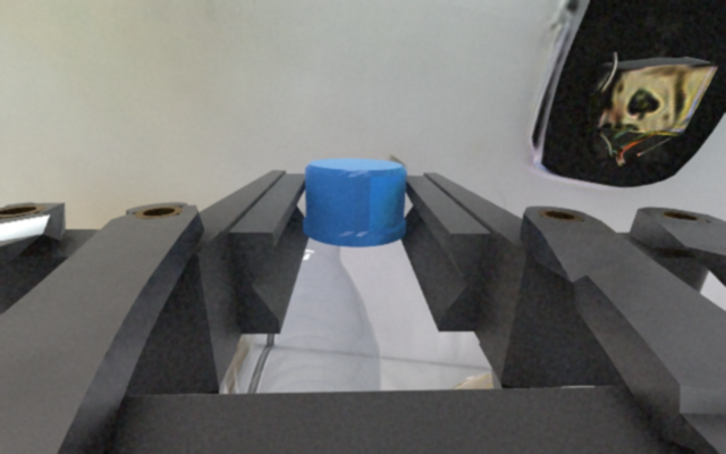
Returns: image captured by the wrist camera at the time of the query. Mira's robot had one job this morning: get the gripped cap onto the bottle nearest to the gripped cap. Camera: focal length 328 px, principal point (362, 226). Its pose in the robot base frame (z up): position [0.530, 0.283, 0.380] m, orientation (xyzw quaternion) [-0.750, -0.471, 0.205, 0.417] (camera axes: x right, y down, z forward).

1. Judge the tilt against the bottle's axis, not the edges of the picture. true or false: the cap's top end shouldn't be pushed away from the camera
true

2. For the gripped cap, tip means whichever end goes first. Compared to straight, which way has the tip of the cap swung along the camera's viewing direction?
Toward the camera

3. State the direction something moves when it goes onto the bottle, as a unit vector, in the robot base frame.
[0.00, 0.00, -1.00]

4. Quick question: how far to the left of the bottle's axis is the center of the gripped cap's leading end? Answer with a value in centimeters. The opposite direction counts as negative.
-1.70

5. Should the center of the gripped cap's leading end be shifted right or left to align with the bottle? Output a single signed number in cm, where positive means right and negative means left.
-1.70

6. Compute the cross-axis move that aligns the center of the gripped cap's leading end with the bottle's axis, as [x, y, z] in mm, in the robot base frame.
[-13.5, -12.6, 0.0]

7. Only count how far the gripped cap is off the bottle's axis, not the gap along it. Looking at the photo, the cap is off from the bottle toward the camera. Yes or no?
Yes

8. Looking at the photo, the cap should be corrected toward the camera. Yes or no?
No

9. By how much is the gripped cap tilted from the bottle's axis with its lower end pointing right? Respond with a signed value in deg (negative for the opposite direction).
2

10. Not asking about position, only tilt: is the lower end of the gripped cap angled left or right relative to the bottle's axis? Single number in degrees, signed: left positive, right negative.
-2

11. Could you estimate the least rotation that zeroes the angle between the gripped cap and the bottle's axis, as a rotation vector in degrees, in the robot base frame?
[5, 16, 0]
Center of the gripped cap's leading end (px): (354, 228)
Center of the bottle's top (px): (303, 235)
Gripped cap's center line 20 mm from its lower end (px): (356, 166)
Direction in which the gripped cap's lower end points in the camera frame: [-0.03, 0.95, 0.31]
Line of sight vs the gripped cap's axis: 72 degrees
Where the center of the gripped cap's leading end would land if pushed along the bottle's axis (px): (353, 249)
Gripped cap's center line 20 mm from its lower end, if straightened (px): (359, 172)
